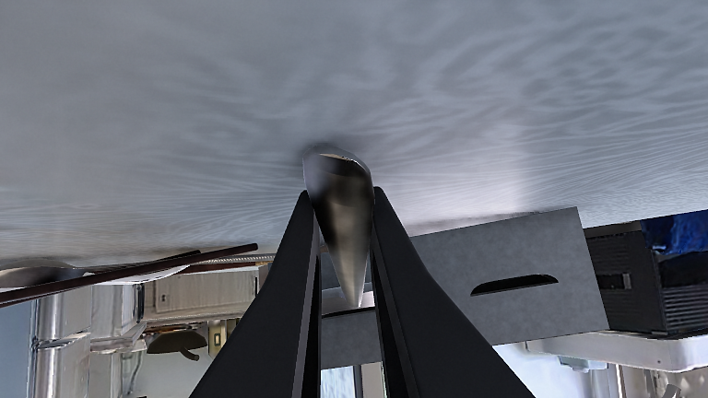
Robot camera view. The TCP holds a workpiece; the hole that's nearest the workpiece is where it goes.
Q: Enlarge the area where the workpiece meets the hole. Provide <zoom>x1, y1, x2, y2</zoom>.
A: <zoom>100, 58, 440, 398</zoom>
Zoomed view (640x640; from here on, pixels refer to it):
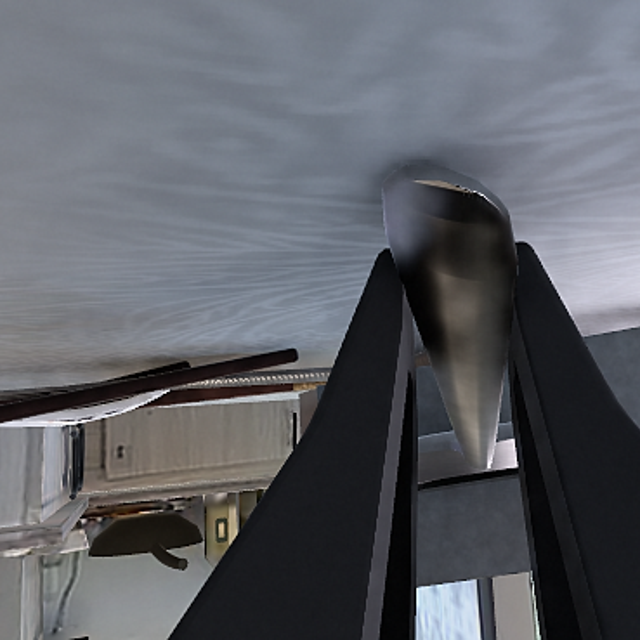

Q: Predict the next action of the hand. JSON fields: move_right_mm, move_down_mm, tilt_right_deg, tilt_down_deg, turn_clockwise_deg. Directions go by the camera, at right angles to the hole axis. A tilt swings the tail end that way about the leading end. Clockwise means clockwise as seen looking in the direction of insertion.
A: {"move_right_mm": -0.8, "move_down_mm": 0.6, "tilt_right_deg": -10, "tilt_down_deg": 13, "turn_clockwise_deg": 0}
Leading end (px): (476, 473)
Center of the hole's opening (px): (478, 473)
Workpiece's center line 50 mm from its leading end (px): (472, 437)
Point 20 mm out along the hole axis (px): (463, 479)

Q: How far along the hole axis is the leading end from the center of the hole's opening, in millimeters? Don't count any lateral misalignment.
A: Hard to tell when looking along the axis: about 0 to 19 mm. A side view would help.
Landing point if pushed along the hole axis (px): (481, 471)
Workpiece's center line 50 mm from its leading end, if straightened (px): (430, 492)
